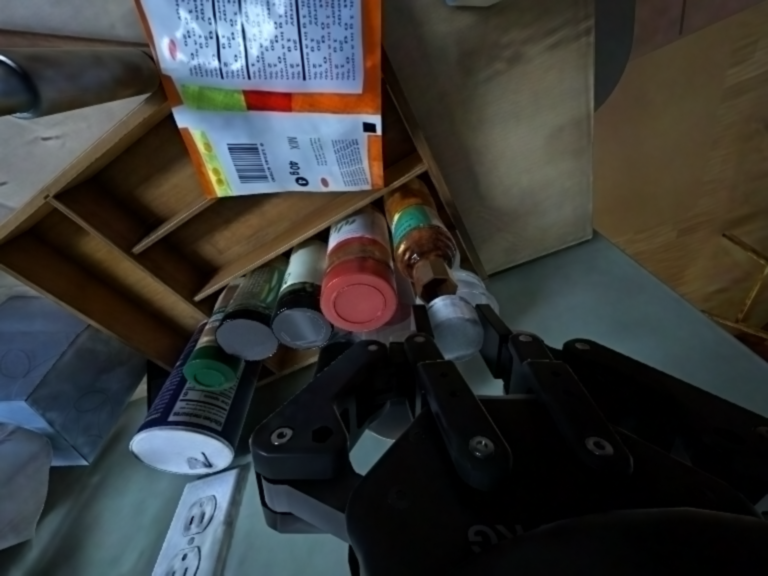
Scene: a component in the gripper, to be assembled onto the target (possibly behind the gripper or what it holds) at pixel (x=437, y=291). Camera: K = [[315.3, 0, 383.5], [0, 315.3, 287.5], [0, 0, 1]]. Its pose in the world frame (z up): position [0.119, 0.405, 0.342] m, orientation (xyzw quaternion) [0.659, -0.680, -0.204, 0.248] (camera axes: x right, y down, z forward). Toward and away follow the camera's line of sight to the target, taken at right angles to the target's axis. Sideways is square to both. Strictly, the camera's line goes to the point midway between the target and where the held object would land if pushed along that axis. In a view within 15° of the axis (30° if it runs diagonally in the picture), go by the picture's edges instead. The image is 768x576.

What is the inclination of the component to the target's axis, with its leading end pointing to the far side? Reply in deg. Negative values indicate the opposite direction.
+12.4
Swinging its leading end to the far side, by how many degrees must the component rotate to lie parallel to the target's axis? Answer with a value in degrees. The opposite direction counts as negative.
-12.4
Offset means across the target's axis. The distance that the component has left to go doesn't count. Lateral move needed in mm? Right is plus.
-1.0 mm
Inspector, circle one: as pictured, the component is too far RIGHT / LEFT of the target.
Right
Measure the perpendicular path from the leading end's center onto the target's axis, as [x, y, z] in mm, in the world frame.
[1.3, 1.6, 0.0]
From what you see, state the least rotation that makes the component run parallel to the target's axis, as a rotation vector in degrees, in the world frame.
[4, -12, 0]
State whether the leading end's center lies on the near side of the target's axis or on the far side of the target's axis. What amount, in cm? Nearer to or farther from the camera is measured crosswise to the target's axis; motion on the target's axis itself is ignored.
far side, 0.18 cm
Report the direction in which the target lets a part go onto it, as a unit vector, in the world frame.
[0.00, 0.00, -1.00]
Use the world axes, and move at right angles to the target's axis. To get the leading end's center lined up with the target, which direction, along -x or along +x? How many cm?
+x, 0.13 cm
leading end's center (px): (448, 318)
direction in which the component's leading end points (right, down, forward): [0.01, -0.43, 0.90]
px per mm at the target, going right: 1.7
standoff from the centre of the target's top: 2.23 cm
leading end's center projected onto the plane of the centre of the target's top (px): (440, 293)
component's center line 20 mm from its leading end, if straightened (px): (458, 346)
